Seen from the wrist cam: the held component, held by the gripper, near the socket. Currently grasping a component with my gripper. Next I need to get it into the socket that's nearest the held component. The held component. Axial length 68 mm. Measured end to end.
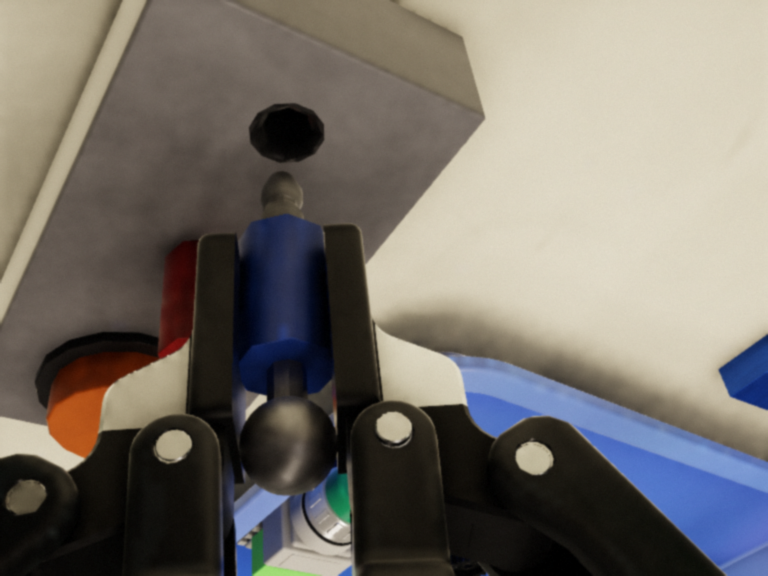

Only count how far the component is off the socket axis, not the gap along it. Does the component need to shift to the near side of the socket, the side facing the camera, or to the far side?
near
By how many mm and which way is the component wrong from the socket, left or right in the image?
1.5 mm left
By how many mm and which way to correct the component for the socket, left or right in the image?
1.5 mm right
